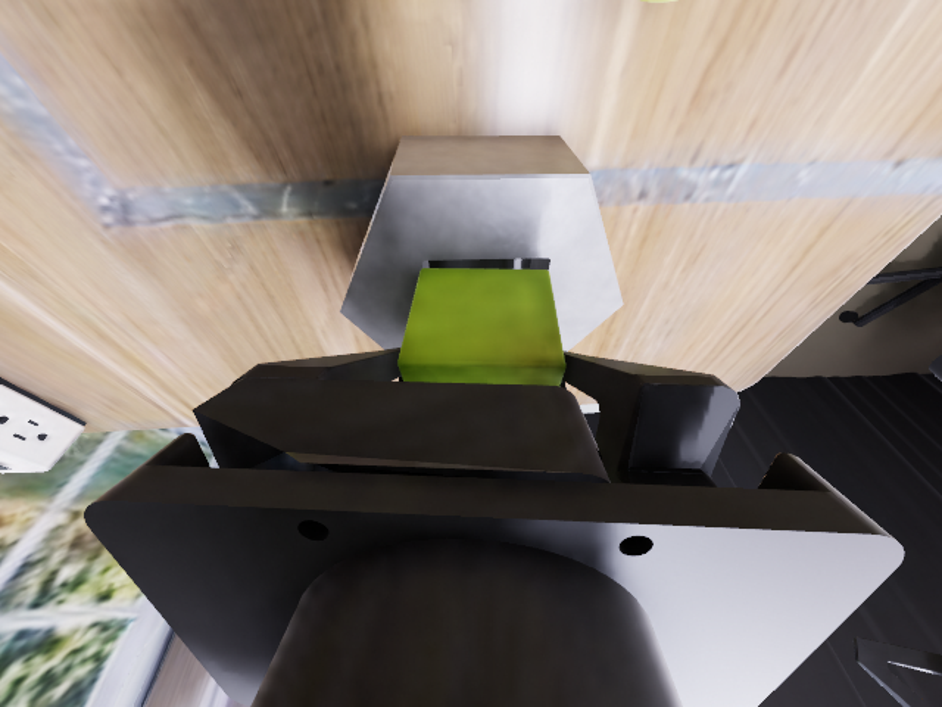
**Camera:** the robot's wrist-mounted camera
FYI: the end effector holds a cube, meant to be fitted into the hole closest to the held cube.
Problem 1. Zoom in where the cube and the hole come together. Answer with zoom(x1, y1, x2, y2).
zoom(390, 200, 650, 460)
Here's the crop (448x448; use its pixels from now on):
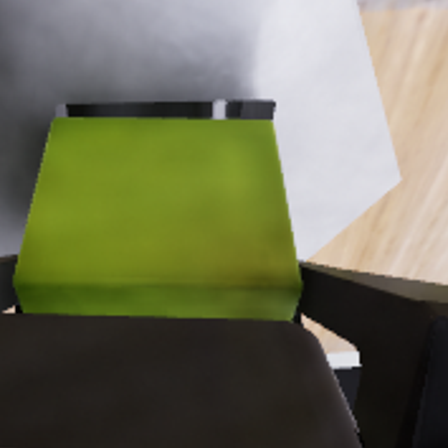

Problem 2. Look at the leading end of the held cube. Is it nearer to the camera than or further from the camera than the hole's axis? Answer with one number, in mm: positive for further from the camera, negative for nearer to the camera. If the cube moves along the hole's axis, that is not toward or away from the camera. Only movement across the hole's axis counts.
0.3

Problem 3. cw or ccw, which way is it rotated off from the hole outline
ccw

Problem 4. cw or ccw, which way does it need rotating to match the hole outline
cw

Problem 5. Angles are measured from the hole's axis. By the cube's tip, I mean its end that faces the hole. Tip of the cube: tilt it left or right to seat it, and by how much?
Left by 6°

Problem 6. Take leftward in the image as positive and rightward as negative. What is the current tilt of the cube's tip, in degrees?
-6°

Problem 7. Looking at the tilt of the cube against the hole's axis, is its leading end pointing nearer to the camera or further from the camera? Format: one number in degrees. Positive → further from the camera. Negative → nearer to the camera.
-1

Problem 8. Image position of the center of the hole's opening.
(162, 187)

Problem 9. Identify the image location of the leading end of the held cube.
(161, 197)

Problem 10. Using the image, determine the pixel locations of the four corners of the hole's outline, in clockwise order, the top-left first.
(54, 104), (277, 99), (243, 250), (72, 256)

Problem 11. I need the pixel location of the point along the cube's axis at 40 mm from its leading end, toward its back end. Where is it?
(157, 310)

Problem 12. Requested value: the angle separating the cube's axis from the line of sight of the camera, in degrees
44°

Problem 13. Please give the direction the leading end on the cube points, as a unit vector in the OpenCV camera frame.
[0.05, -0.77, 0.63]

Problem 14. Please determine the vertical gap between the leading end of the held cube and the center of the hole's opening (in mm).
3.7 mm

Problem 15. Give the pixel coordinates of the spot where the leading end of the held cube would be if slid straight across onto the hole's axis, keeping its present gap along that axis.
(163, 196)

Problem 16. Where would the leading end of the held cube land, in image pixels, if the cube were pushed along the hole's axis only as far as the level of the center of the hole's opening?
(160, 188)
